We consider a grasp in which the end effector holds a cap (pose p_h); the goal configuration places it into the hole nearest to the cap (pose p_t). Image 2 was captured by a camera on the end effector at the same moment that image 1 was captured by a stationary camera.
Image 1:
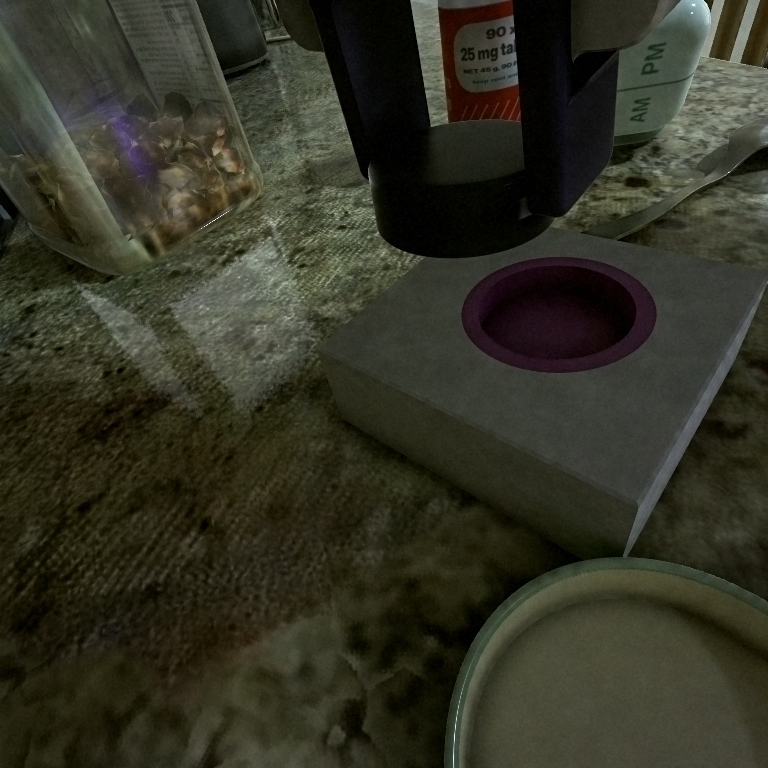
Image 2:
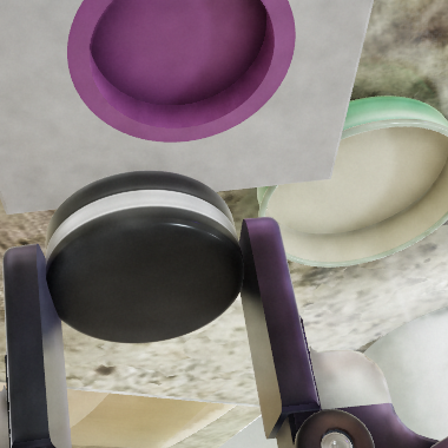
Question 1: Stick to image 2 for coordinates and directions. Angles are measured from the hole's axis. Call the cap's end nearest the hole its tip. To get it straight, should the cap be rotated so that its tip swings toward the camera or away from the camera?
Toward the camera
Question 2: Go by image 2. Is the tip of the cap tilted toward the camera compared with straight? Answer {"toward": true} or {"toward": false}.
{"toward": false}
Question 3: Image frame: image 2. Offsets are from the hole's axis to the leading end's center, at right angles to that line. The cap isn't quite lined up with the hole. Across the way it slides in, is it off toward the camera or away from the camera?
away
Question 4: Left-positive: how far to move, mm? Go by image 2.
-15 mm
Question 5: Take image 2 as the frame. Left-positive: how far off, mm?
15 mm
